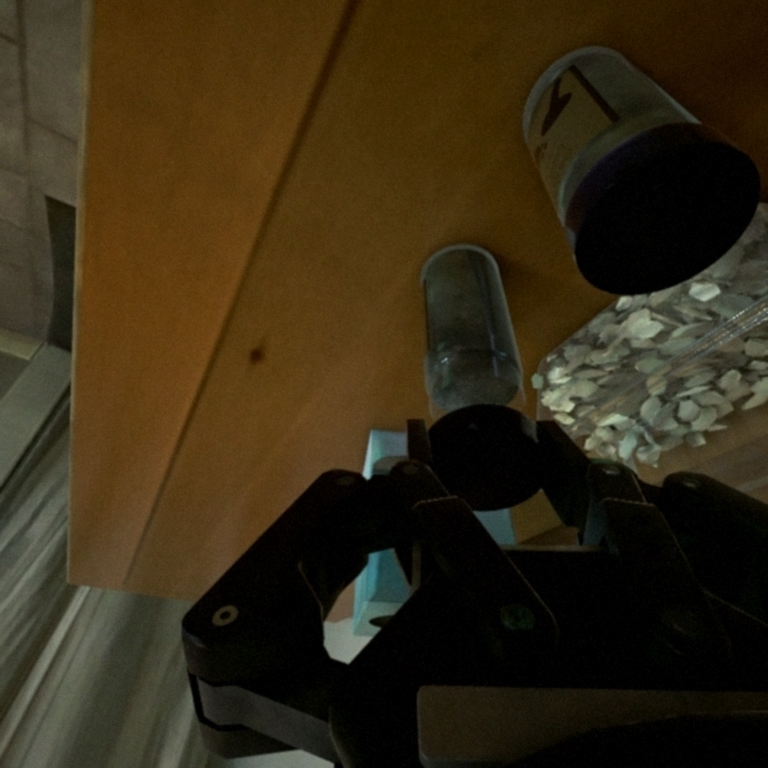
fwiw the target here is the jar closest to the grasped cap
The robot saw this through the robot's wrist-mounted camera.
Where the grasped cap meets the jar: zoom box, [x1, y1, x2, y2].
[400, 280, 640, 520]
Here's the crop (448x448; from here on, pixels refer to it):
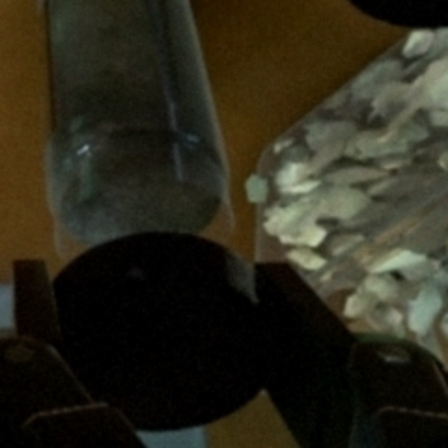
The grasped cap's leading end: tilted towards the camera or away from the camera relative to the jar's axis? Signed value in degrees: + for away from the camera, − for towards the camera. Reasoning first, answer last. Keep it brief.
If it were straight, the grasped cap would be seen about 59° from end-on
It's seen about 46° from end-on
Its rear end leans 59 - 46 = 13° towards the camera, so its leading end points away from the camera
Final answer: 13
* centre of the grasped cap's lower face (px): (152, 313)
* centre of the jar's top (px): (139, 207)
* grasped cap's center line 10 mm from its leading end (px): (157, 351)
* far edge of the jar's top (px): (145, 254)
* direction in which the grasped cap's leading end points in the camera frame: [0.07, -0.61, 0.79]
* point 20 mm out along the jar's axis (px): (149, 280)
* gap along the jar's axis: 29.5 mm
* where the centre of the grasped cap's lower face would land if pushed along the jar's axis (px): (136, 202)
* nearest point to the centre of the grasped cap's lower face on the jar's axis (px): (155, 319)
